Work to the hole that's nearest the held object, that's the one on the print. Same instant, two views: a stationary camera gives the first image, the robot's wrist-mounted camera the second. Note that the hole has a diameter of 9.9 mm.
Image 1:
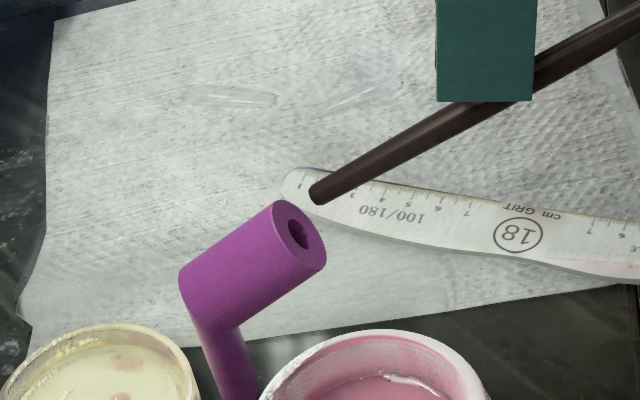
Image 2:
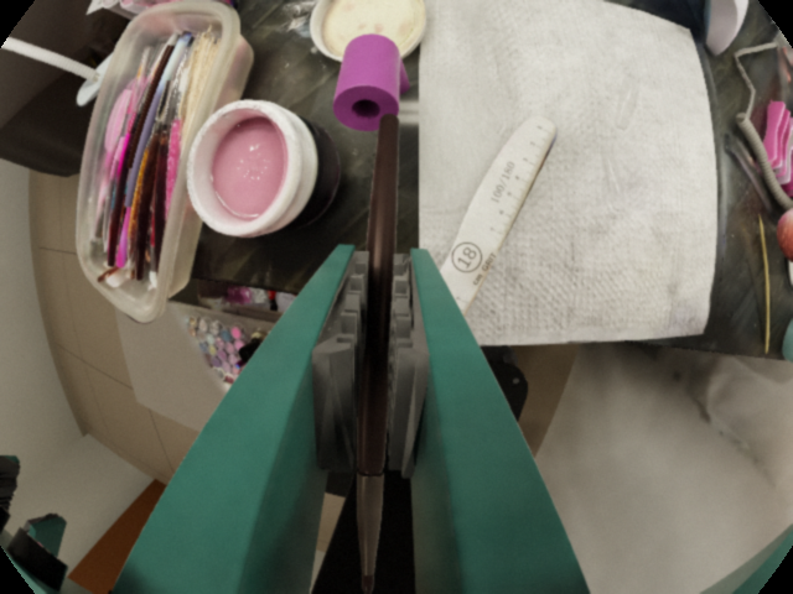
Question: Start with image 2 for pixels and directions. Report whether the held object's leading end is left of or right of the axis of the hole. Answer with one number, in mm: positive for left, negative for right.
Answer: -8
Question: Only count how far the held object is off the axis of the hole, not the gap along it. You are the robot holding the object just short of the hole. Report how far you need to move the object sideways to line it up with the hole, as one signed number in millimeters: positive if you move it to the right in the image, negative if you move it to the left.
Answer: -8 mm
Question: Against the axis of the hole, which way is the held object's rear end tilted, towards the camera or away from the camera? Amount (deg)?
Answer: Away, 6°
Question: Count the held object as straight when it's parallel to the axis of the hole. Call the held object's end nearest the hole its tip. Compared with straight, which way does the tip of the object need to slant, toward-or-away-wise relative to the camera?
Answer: Away from the camera
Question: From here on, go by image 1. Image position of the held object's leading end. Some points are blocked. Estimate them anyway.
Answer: (312, 197)
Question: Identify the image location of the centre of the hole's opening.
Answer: (299, 234)
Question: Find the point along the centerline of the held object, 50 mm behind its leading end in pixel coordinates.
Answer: (463, 114)
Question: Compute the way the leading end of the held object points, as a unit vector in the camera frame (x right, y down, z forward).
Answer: [-0.81, 0.45, 0.39]
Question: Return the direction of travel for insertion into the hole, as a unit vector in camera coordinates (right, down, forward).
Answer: [-0.75, 0.53, 0.40]
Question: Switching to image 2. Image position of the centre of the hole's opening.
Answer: (365, 109)
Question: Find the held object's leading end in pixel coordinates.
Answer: (389, 117)
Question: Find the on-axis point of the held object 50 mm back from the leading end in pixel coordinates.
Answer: (379, 261)
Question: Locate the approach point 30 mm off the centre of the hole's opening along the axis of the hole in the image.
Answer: (359, 176)
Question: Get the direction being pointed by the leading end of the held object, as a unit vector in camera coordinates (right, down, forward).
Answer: [0.05, -0.99, 0.15]
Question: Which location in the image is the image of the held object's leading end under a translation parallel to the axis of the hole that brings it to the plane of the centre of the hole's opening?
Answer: (390, 104)
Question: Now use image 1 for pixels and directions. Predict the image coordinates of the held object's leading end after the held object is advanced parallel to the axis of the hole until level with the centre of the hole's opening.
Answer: (294, 210)
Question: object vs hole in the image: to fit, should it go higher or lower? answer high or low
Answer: low
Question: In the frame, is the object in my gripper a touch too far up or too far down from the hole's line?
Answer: up
